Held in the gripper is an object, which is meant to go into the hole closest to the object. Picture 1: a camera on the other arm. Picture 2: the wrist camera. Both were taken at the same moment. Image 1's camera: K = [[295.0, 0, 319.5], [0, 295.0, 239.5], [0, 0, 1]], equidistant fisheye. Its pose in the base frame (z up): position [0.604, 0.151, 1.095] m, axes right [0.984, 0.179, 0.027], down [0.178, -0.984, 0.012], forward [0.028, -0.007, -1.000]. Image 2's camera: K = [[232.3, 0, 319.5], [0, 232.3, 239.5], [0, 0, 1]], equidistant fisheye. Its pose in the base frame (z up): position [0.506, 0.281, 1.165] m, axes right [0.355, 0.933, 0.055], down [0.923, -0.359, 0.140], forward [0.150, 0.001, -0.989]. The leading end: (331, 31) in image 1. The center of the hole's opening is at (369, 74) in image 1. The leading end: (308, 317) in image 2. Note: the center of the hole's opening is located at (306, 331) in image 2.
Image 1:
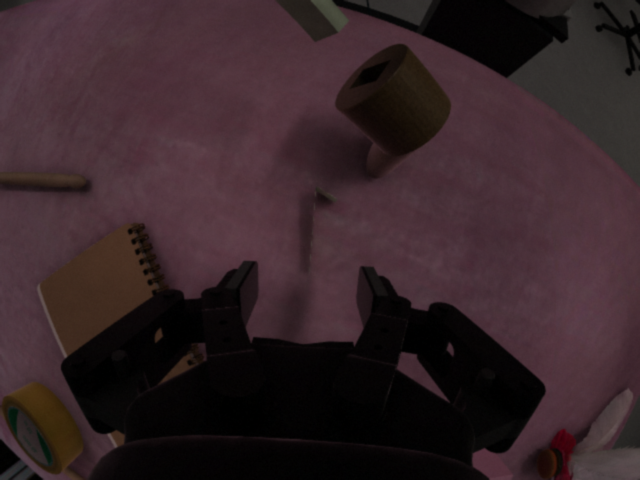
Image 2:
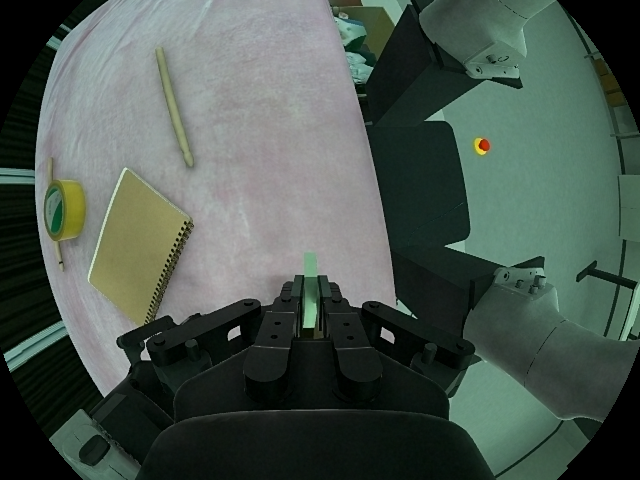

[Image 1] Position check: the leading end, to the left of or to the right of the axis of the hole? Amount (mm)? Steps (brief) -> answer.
Leading end at (331, 31), hole at (369, 74)
Gap along the axis ≈ 29.2 mm
Pushed straight in, it lands at (373, 71)
Its miss has a component of 5.6 px to the right
Scale that way ≈ 1.92 px/mm
Offset = 5.6 / 1.92 = 2.9 mm
Final answer: Right, 2.9 mm
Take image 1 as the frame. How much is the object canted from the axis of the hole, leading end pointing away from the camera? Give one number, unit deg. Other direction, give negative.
7
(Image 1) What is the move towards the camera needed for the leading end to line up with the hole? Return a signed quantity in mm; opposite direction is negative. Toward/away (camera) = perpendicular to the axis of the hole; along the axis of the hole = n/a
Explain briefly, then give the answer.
Image 1: leading end at (331, 31), hole at (369, 74)
Image 2: leading end at (308, 317), hole at (306, 331)
Let g be the gap along the axis, d the offset away from image 1's camera, and s the offset to the right in image 1
s ≈ 2.9 mm
In image 1 it looks 27.5 mm out along the axis: 0.96 g + 0.3 d = 27.5
In image 2 it looks 1.7 mm across the axis (right is positive): 0.57 d + 0.82 s = 1.7
Solving: g = 29.0 mm, d = -1.2 mm
Final answer: -1.2
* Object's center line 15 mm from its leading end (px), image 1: (310, 9)
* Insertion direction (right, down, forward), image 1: [0.73, 0.46, 0.51]
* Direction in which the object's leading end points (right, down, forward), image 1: [0.65, 0.42, 0.63]
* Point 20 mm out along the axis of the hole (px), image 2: (306, 321)
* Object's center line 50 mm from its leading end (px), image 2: (309, 287)
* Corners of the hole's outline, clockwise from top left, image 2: (298, 321), (314, 321), (315, 342), (298, 342)
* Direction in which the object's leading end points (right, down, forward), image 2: [-0.06, 0.70, 0.71]
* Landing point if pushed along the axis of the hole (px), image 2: (308, 334)
